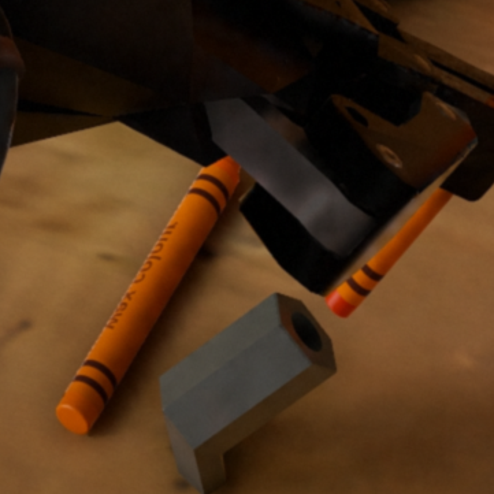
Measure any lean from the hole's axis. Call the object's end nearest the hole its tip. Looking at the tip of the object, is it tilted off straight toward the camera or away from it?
Away
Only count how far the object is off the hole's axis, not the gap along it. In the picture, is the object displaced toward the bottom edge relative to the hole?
No
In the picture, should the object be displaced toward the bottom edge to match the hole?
Yes
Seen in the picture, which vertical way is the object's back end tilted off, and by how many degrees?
Up, 13°
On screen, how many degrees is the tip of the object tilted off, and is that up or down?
13°, down
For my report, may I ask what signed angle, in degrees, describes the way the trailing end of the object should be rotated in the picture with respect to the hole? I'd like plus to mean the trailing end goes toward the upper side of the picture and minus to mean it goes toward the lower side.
-13°
